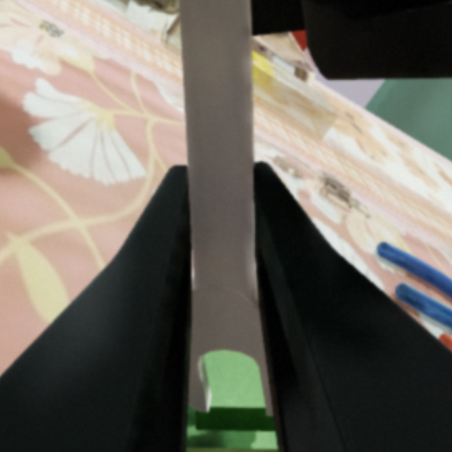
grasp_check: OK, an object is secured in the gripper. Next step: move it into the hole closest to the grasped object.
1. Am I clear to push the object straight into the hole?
No. Tilt the object's back end 3 degrees to the right and 6 degrees further from the camera, pivoting on its leading end. Turn it 10 degrees anticlockwise, as seen from its back end. Move the object 7.7 mm to the right. Then guide it straight in.
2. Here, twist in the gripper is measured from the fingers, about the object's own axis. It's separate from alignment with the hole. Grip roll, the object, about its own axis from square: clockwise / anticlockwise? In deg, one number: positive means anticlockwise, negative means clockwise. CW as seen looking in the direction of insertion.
-11
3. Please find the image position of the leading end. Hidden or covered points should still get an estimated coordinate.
(230, 406)
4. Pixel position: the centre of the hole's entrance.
(267, 419)
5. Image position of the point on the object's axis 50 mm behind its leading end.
(219, 196)
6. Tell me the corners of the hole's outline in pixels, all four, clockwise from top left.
(195, 406), (336, 408), (342, 432), (195, 430)
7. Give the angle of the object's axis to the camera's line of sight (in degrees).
39 degrees
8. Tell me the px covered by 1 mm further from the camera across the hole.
4.4
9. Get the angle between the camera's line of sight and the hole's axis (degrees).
44 degrees
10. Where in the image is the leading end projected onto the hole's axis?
(267, 409)
